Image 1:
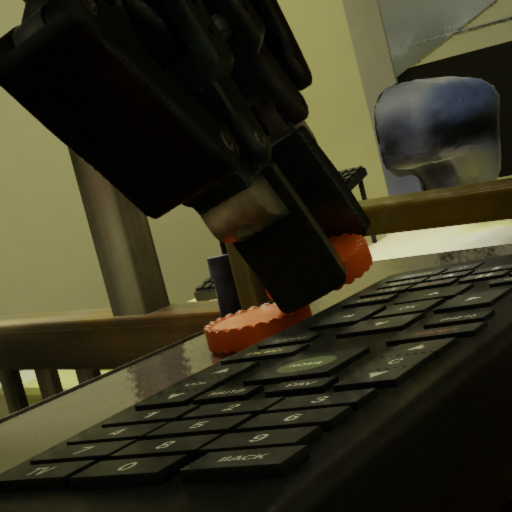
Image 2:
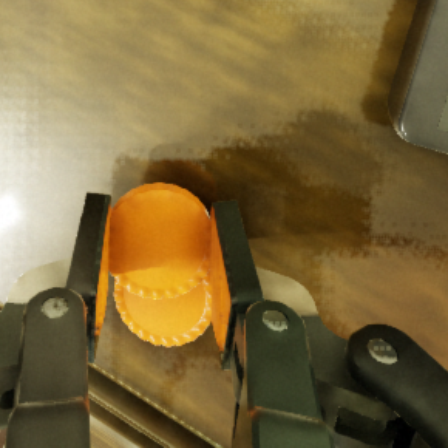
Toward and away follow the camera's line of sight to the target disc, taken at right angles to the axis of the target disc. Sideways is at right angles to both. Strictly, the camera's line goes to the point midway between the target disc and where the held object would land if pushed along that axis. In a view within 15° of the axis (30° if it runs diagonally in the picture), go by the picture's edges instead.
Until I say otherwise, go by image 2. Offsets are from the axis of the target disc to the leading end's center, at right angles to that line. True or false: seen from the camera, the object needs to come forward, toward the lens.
False

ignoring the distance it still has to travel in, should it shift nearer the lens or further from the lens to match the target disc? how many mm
further from the lens, 19.9 mm

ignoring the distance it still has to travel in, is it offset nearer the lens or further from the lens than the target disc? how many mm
nearer the lens, 19.9 mm

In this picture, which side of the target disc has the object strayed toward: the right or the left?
It has strayed toward the left.

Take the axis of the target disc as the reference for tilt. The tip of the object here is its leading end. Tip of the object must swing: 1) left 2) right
2

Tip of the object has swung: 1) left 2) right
1

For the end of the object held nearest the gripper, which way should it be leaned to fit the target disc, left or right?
left
